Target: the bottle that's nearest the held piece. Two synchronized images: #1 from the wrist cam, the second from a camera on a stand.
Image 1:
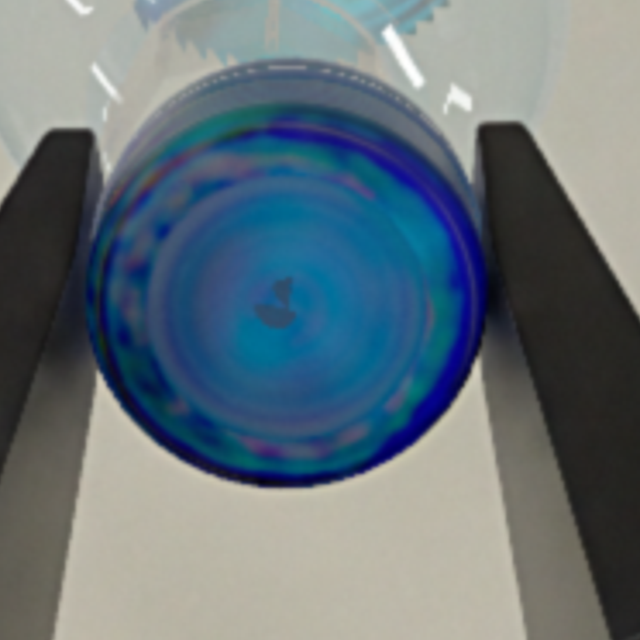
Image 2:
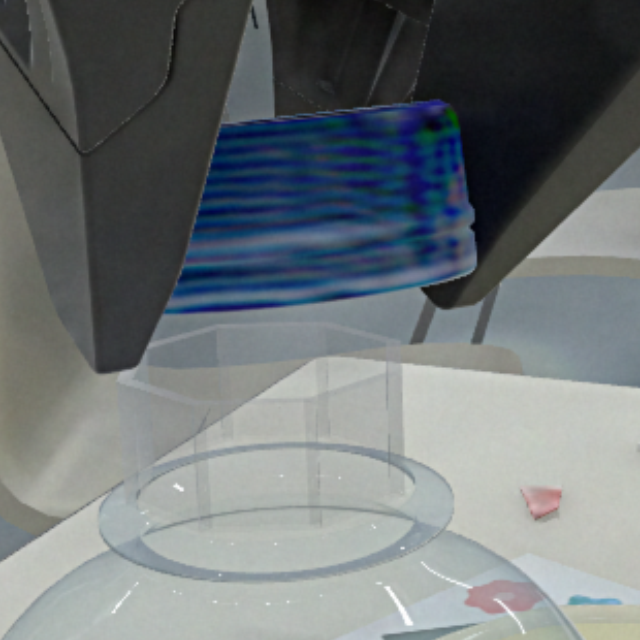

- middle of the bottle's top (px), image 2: (262, 360)
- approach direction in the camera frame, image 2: [0.02, 0.95, 0.30]
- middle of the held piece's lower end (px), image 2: (302, 287)
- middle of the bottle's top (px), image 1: (251, 179)
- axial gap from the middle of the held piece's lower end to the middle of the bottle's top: 6.8 mm
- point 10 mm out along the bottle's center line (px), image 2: (257, 255)
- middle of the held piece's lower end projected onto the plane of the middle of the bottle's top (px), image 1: (290, 199)
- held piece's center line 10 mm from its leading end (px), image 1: (287, 282)
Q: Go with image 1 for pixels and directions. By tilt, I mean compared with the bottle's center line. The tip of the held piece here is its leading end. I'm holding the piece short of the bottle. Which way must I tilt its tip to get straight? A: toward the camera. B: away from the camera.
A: A
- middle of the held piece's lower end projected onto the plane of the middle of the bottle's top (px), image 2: (306, 358)
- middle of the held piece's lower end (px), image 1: (289, 239)
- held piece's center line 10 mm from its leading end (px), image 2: (289, 179)
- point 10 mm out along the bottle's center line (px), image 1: (246, 237)
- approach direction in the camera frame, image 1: [-0.03, -0.37, 0.93]
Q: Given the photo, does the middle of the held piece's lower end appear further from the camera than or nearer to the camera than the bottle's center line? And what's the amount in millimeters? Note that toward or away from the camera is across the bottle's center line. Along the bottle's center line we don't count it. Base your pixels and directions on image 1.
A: 1.8 mm further
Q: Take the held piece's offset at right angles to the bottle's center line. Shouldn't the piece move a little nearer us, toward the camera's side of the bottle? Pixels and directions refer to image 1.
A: Yes
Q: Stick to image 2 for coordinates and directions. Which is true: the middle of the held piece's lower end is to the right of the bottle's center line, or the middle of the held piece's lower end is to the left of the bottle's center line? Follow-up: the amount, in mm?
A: 4.0 mm right
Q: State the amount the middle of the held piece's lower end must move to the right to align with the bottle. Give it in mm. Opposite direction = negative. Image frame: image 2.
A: -4.0
